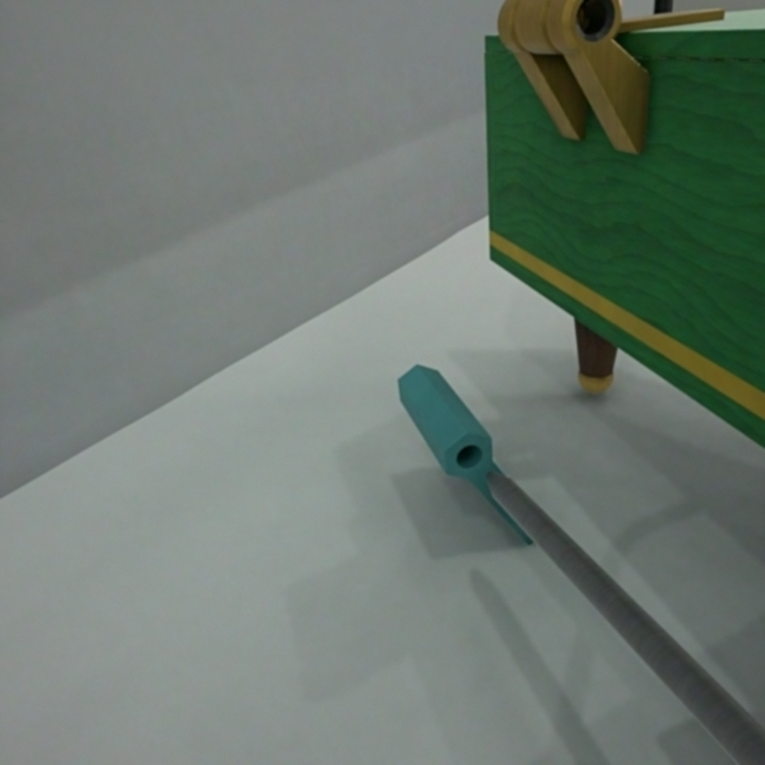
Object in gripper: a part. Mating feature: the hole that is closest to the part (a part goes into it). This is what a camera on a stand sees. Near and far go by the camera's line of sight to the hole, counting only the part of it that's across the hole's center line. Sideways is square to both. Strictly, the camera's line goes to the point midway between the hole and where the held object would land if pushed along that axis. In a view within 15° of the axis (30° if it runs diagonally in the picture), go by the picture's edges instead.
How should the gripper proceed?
Tilt the part's back end 5° left and 4° to the far side, pivoting on its leading end. Move the part 1.5 mm left and 2.2 mm to the near side. Then guide it straight in.
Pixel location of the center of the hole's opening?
(469, 456)
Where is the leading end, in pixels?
(489, 475)
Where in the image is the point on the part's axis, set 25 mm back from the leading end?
(542, 529)
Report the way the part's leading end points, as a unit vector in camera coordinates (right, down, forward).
[-0.30, -0.33, 0.90]
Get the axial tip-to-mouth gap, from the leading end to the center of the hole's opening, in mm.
7.2 mm
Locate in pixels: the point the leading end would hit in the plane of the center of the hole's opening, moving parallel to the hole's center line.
(478, 459)
